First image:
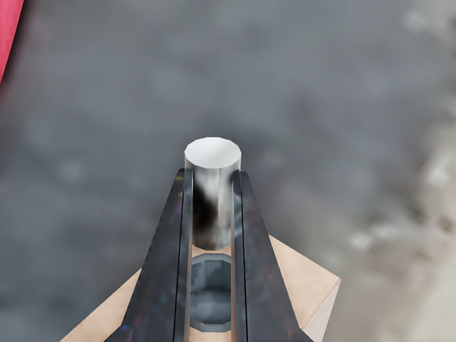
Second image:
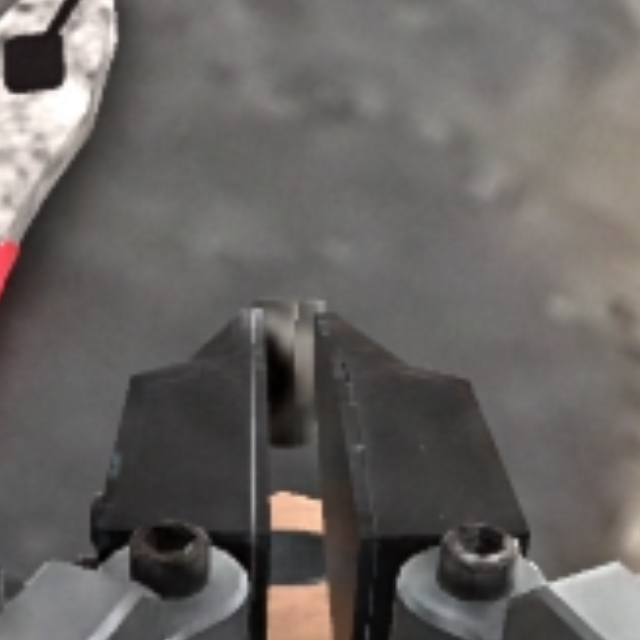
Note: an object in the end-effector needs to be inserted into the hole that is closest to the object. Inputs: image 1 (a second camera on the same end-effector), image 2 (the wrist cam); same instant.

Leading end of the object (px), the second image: [285, 441]
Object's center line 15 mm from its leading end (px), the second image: [286, 322]
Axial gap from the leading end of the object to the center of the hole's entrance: 14.6 mm
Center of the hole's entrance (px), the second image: [287, 556]
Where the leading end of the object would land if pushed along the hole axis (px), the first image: [211, 279]
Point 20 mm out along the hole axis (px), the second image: [291, 406]
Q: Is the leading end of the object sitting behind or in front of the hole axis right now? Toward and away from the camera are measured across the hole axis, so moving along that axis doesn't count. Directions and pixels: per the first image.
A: Behind
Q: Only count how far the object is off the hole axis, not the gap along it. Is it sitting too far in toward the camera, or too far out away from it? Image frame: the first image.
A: Too far out away from it
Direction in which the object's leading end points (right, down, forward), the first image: [-0.03, 0.81, 0.59]
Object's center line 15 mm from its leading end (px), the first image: [212, 165]
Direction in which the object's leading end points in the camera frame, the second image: [0.00, 1.00, -0.02]
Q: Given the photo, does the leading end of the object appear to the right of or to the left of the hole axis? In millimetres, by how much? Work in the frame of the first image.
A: Left, 0.5 mm
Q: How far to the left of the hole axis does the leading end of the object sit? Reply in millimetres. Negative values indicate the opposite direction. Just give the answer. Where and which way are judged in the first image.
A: 0.5
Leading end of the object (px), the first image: [211, 233]
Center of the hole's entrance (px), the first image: [213, 290]
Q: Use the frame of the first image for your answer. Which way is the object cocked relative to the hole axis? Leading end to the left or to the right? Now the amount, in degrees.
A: 0°
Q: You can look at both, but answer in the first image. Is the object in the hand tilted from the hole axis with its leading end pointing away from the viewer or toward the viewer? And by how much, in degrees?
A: Toward, 9°
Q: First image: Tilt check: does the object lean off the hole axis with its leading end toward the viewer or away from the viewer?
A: Toward
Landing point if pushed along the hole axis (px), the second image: [282, 548]
